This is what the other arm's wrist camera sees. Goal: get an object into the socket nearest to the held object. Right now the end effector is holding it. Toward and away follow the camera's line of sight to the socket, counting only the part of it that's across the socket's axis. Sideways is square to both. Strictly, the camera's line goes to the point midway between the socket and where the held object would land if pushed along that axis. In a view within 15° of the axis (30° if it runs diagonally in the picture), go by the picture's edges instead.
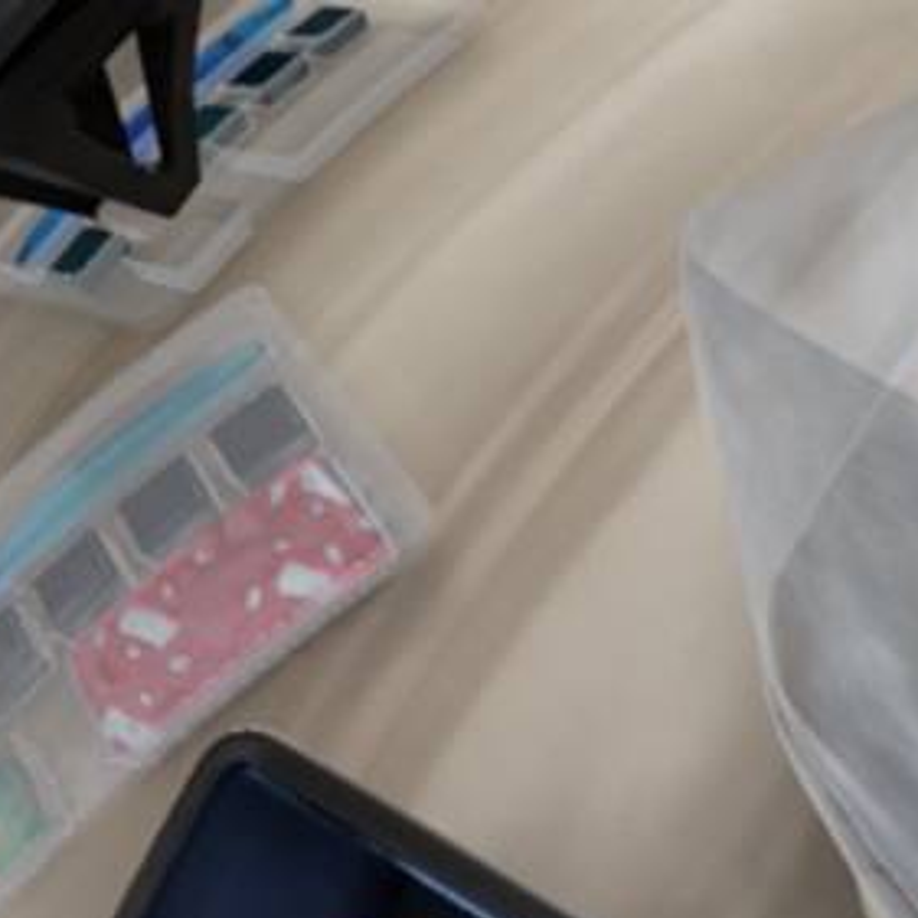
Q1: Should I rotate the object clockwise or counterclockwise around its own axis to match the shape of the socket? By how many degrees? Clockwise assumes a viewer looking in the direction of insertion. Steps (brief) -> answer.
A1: Across its leading end, its midline runs from [128, 238] to [176, 190]
Matched to the socket, that would run from [129, 239] to [174, 190]
So it's rolled about 4° clockwise
Final answer: Counterclockwise, 4 degrees
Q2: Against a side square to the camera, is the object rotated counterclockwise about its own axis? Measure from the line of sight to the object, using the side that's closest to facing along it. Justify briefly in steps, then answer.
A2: Across its leading end, its midline runs from [128, 238] to [176, 190]
Square to the camera, that would run from [123, 235] to [181, 194]
So it's rolled about 21° counterclockwise
Final answer: Yes
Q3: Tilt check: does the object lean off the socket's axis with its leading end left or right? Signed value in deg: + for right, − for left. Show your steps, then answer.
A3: Leading end at [152, 214]
10 mm back along its center line: [136, 192]
If it were straight, that would be at [136, 192]
The difference has a component of 0.0 px left
At about 3.95 px/mm, that's 0.0 / 3.95 = 0.0 mm
Its top leans asin(0.0 / 10) = 0° that way
Final answer: 0
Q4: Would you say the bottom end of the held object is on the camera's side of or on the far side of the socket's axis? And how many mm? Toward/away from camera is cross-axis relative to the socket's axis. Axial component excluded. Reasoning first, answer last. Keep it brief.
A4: Leading end at [152, 214], socket at [180, 228]
Gap along the axis ≈ 10.7 mm
Pushed straight in, it lands at [168, 237]
Its miss has a component of 0.7 px towards the camera
Scale that way ≈ 1.8 px/mm
Offset = 0.7 / 1.8 = 0.4 mm
Final answer: Camera's side, 0.4 mm
